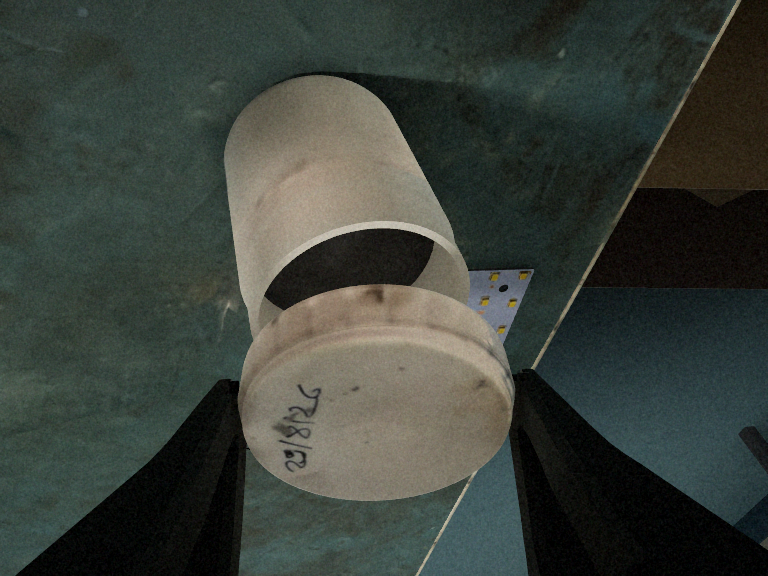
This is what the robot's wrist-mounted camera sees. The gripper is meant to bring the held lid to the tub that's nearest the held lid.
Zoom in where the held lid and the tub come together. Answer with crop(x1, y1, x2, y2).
crop(150, 106, 620, 576)
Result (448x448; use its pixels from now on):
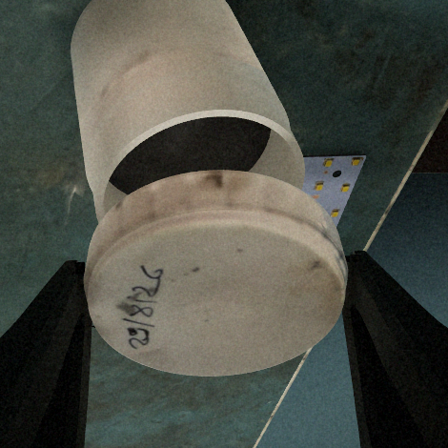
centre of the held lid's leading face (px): (215, 259)
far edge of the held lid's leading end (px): (236, 328)
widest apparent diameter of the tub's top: 215 px
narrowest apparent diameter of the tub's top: 146 px
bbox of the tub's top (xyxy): [94, 108, 304, 264]
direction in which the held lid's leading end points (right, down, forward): [-0.05, -0.68, 0.73]
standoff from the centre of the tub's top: 10 mm
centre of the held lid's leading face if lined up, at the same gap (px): (213, 225)
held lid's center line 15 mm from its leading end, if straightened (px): (230, 308)
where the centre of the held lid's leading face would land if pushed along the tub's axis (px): (205, 229)
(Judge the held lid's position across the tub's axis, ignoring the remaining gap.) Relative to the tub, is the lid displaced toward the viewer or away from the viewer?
Away from the viewer
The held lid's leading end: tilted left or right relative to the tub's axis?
right
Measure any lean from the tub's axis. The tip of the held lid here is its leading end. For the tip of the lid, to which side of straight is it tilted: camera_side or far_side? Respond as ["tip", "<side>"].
["tip", "far_side"]
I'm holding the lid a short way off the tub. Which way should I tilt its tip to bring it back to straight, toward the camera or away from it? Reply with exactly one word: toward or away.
toward
